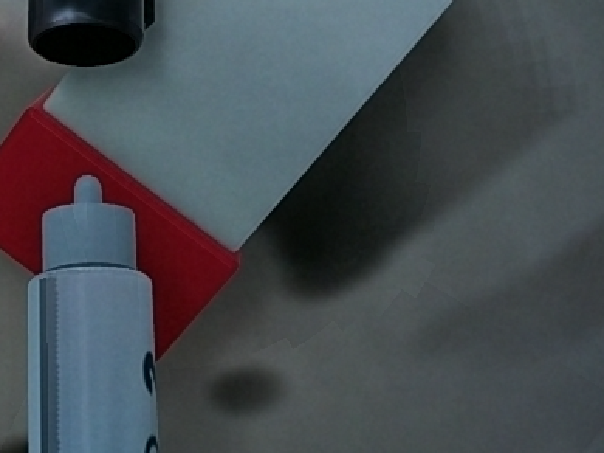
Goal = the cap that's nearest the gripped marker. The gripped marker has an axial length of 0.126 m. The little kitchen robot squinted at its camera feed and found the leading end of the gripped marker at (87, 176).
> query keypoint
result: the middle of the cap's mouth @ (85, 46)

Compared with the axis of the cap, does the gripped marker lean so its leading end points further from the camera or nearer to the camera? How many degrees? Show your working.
If it were straight, the gripped marker would be seen about 73° from end-on
It's seen about 72° from end-on
Its rear end leans 73 - 72 = 1° nearer to the camera, so its leading end points further from the camera
Final answer: 1 degree further
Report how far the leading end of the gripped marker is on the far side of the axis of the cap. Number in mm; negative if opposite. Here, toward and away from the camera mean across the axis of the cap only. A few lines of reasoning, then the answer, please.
Leading end at (87, 176), cap at (85, 46)
Gap along the axis ≈ 16.6 mm
Pushed straight in, it lands at (88, 52)
Its miss has a component of 5.7 px further from the camera
Scale that way ≈ 3.19 px/mm
Offset = 5.7 / 3.19 = 1.8 mm
Final answer: 1.8
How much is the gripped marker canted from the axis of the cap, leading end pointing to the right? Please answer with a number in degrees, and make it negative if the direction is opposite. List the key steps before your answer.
Leading end at (87, 176)
30 mm back along its center line: (93, 421)
If it were straight, that would be at (86, 421)
The difference has a component of 6.7 px to the right
At about 8.57 px/mm, that's 6.7 / 8.57 = 0.8 mm
Its rear end leans asin(0.8 / 30) = 2° that way, so its leading end points to the left
Final answer: -2
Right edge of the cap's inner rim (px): (136, 46)
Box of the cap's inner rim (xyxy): [36, 25, 135, 65]
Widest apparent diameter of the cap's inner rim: 99 px
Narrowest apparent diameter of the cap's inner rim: 41 px
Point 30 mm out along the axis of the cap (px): (84, 278)
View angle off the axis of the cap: 66 degrees
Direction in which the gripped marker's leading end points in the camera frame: [-0.02, -0.96, 0.29]
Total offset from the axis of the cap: 1.8 mm
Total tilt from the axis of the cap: 2 degrees
